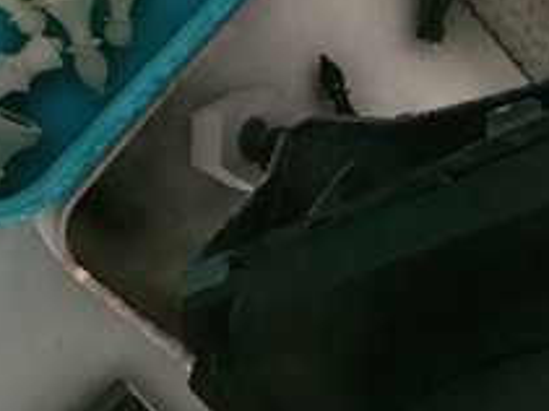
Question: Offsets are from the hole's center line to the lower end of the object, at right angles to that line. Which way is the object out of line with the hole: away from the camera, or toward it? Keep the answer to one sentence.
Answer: It is out of line away from the camera.
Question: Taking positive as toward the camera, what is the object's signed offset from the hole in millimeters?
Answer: -4.6 mm
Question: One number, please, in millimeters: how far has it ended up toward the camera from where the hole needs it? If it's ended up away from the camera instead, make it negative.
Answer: -4.6 mm
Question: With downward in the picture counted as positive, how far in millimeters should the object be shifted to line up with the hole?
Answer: -3.2 mm
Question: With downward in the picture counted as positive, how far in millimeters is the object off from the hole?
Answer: +3.2 mm
